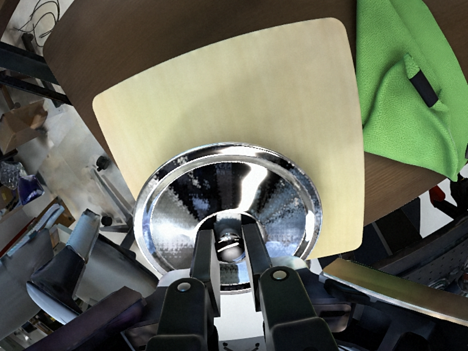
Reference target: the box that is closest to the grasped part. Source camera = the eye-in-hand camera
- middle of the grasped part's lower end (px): (229,235)
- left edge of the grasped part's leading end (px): (134,224)
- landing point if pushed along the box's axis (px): (235,204)
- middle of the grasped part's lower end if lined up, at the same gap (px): (232,211)
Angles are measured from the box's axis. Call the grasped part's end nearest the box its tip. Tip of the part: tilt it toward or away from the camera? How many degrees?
Toward, 4°
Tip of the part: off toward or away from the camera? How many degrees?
Away, 4°
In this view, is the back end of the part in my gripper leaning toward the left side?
No
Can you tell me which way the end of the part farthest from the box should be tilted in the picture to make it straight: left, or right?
Left
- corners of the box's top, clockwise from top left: (88,99), (343,14), (362,249), (179,274)
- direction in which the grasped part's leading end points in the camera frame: [-0.07, -0.42, 0.91]
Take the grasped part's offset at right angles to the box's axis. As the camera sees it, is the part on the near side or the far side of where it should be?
the far side
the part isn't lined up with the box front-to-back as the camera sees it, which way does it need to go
forward, toward the camera
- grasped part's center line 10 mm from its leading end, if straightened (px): (226,249)
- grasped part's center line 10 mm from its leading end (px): (230,248)
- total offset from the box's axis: 15.4 mm
